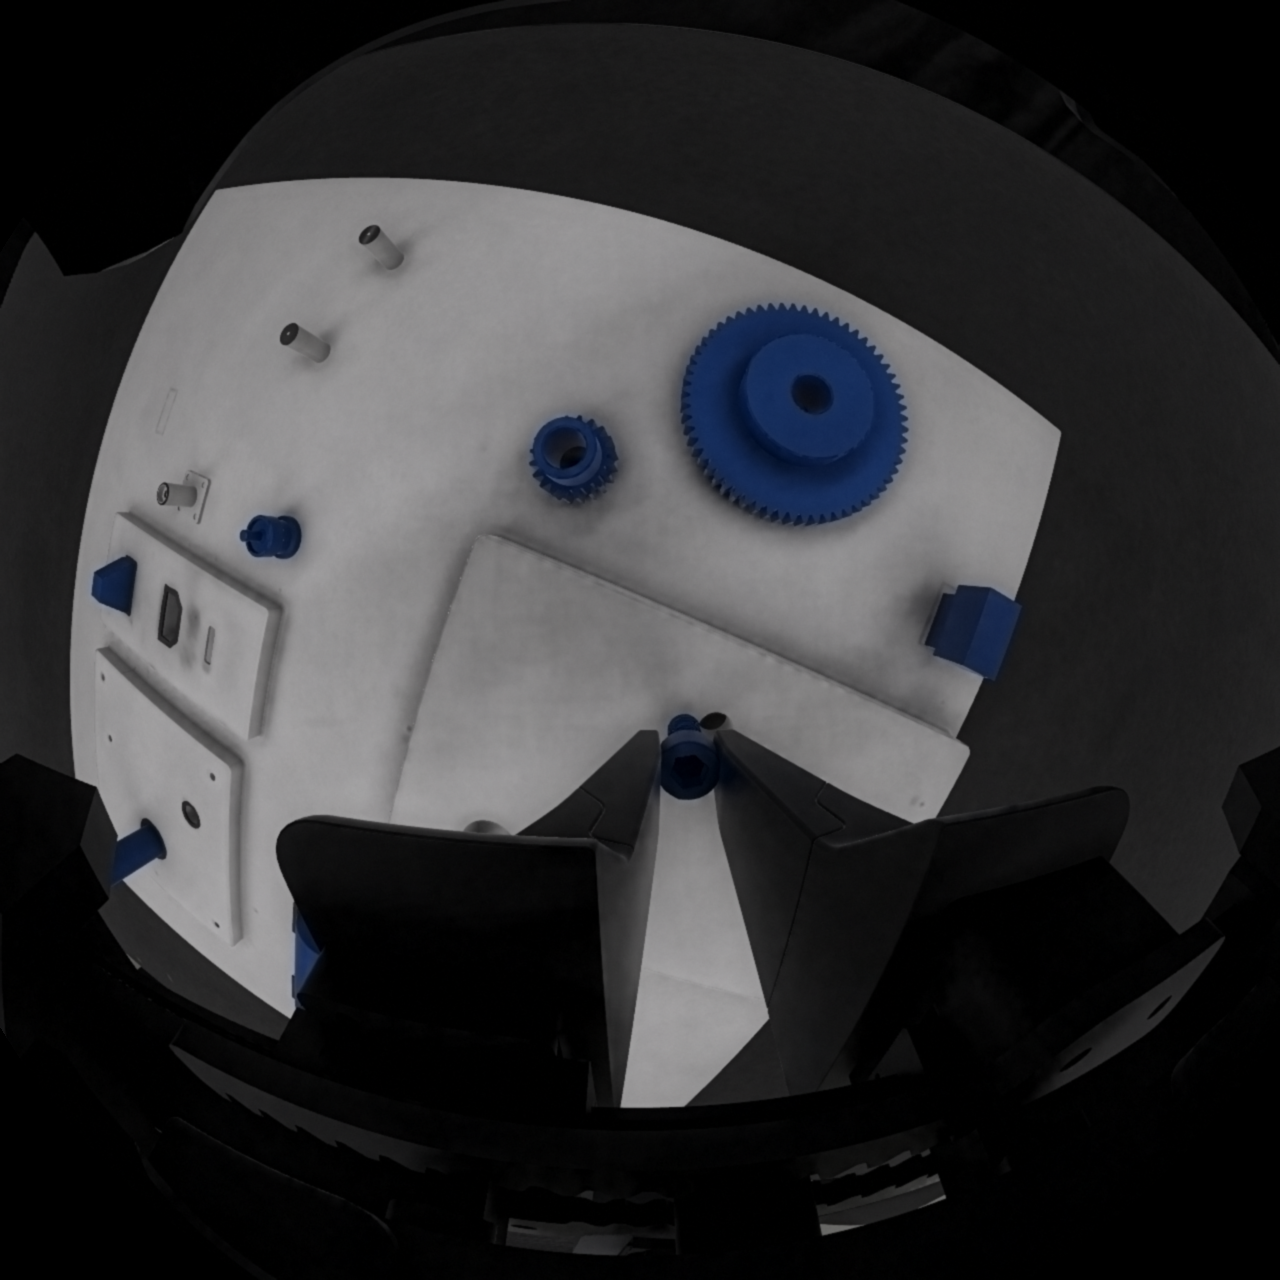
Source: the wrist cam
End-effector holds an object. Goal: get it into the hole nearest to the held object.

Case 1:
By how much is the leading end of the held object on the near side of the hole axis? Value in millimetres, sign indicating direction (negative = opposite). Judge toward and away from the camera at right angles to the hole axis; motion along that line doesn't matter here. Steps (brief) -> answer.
Leading end at [683, 729], hole at [715, 729]
Gap along the axis ≈ 2.8 mm
Pushed straight in, it lands at [683, 725]
Its miss has a component of 11.3 px to the near side
Scale that way ≈ 3.73 px/mm
Offset = 11.3 / 3.73 = 3.0 mm
Final answer: 3.0
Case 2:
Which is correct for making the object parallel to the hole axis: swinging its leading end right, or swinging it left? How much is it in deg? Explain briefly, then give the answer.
Leading end at [683, 729]
20 mm back along its center line: [687, 757]
If it were straight, that would be at [687, 757]
The difference has a component of 0.0 px left
At about 4.75 px/mm, that's 0.0 / 4.75 = 0.0 mm
Its tail end leans asin(0.0 / 20) = 0° that way
Final answer: 0°
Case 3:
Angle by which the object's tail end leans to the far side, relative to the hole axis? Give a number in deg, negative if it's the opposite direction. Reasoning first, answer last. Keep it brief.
If it were straight, the object would be seen about 18° from end-on
It's seen about 18° from end-on
Its tail end leans 18 - 18 = 0°
Final answer: 0
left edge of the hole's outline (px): [698, 733]
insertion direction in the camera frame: [0.04, -0.13, 0.99]
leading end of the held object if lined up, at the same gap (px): [716, 733]
